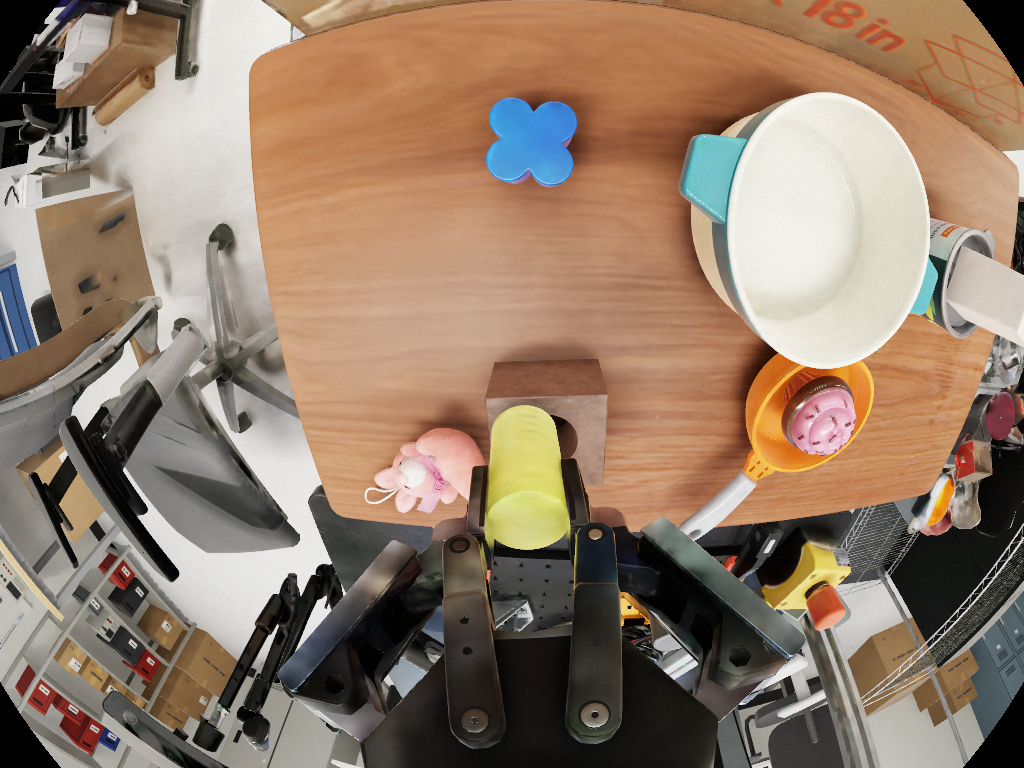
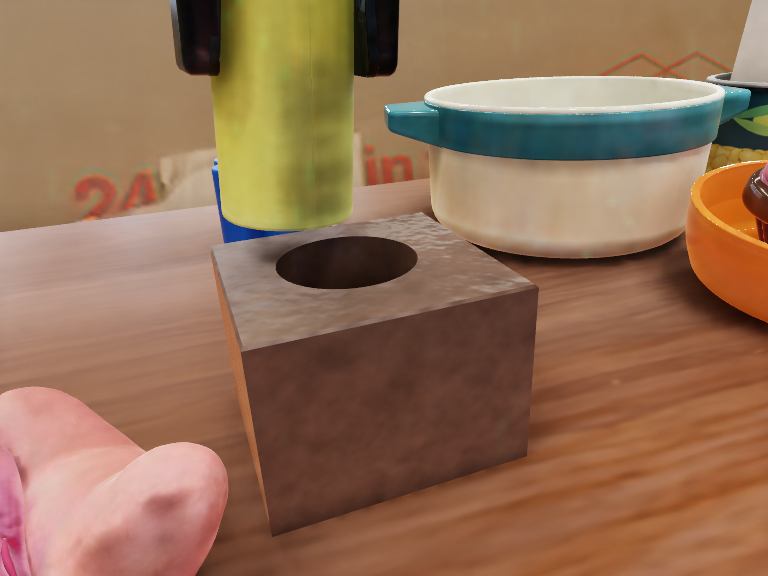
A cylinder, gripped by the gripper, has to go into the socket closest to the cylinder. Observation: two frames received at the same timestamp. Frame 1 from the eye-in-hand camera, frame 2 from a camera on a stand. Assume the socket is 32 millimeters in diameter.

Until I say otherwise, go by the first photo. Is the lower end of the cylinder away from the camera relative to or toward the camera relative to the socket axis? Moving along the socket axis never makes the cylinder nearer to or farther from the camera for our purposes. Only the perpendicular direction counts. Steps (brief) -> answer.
The first photo: leading end at (524, 432), socket at (545, 441)
The second photo: leading end at (288, 212), socket at (346, 259)
Let g be the gap along the axis, d the offset away from the first photo's camera, and s the offset to the right in the first photo
s ≈ -10.7 mm
In the first photo it looks -4.3 mm out along the axis: 0.57 g + 0.82 d + 0.04 s = -4.3
In the second photo it looks 11.9 mm out along the axis: 0.93 g - 0.36 d + 0.07 s = 11.9
Solving: g = 9.3 mm, d = -11.2 mm
Final answer: toward
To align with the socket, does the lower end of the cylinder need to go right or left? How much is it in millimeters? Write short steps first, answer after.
Leading end at (524, 432), socket at (545, 441)
Gap along the axis ≈ 9.2 mm
Pushed straight in, it lands at (525, 421)
Its miss has a component of 21.8 px left
Scale that way ≈ 2.04 px/mm
Offset = 21.8 / 2.04 = 10.7 mm
Final answer: right, 10.7 mm
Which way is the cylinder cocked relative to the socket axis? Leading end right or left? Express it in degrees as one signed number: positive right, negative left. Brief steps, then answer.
Leading end at (524, 432)
50 mm back along its center line: (527, 508)
If it were straight, that would be at (517, 507)
The difference has a component of 10.6 px right
At about 2.74 px/mm, that's 10.6 / 2.74 = 3.9 mm
Its rear end leans asin(3.9 / 50) = 4° that way, so its leading end points left
Final answer: -4
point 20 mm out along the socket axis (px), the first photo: (545, 466)
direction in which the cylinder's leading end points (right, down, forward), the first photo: [0.00, -0.46, 0.89]
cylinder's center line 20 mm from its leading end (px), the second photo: (285, 124)
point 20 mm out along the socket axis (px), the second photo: (340, 172)
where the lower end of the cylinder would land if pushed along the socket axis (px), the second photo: (293, 250)
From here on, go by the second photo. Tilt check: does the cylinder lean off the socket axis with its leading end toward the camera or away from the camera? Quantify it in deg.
toward, 1°
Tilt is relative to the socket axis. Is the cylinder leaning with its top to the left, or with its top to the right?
Top to the right
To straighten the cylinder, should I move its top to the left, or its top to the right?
Top to the left
